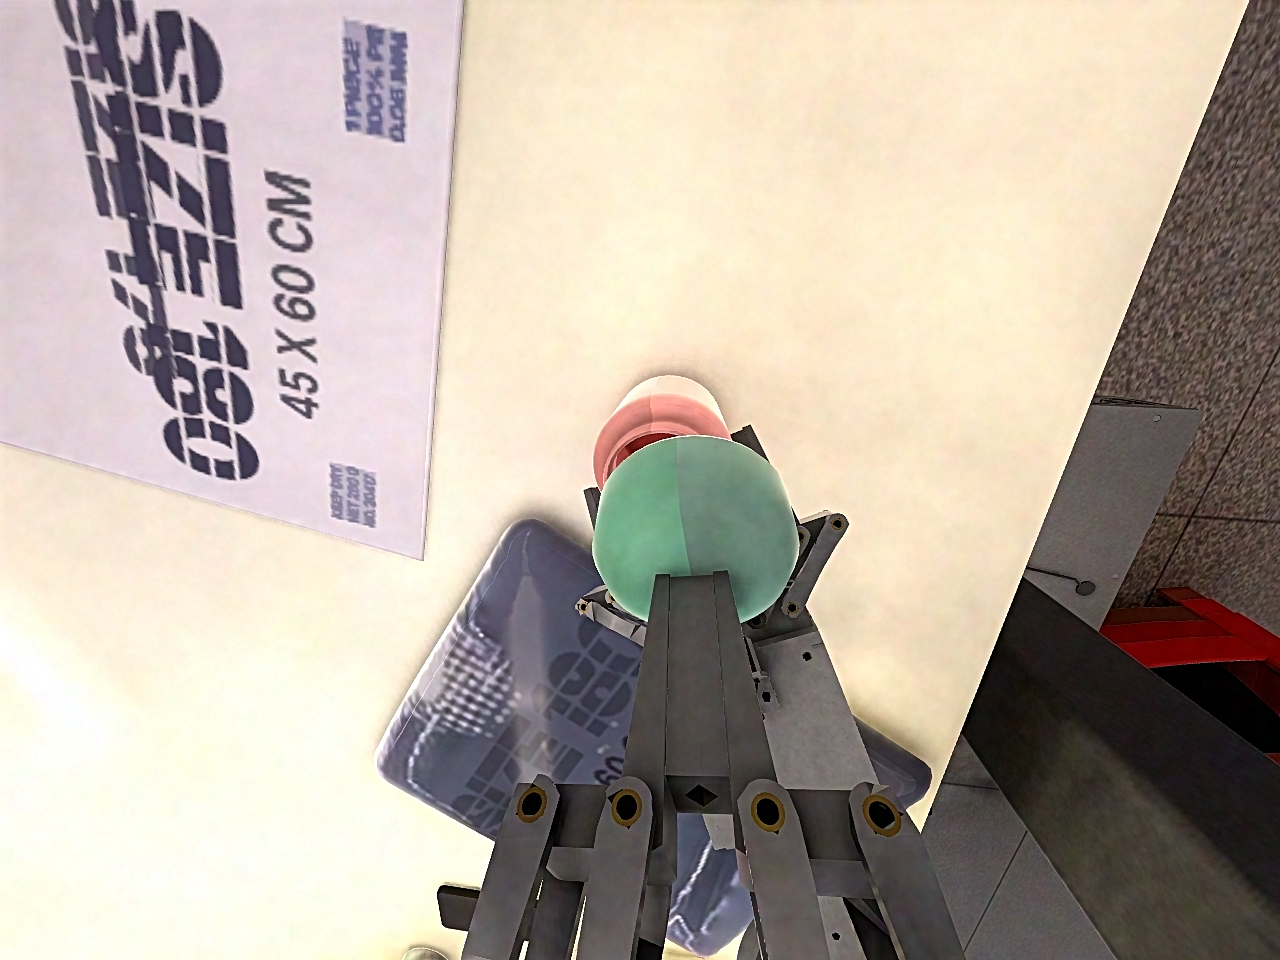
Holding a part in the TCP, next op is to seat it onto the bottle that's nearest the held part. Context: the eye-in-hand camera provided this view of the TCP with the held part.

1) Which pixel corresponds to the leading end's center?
x=691, y=510
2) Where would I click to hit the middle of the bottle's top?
x=660, y=481
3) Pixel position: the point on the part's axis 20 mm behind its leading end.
x=692, y=545
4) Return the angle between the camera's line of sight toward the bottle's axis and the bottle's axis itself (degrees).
20
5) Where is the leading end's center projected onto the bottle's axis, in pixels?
x=655, y=512
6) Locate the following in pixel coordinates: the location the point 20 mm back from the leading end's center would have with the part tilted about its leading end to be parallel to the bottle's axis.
x=692, y=532
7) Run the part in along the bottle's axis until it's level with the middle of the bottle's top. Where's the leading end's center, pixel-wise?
x=690, y=478
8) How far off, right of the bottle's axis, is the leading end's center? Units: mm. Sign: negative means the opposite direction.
14
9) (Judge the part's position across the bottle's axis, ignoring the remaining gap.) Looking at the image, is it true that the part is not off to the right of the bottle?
No
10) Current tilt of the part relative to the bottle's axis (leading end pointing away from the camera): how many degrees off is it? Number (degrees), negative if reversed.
-15
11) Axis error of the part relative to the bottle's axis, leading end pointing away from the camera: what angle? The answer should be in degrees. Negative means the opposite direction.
-15
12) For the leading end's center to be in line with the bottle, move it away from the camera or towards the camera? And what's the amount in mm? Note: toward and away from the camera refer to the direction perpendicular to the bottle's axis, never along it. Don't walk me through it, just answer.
2 mm away
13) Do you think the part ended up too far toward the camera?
Yes
